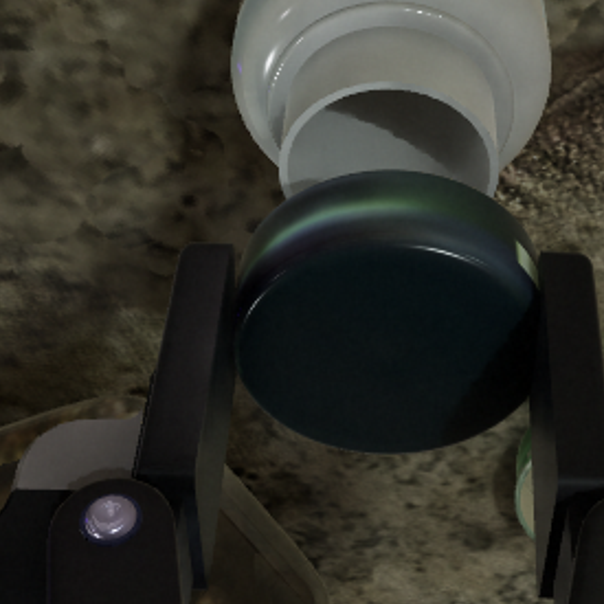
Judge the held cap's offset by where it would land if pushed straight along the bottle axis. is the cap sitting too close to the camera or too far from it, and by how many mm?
too far from the camera, 4 mm
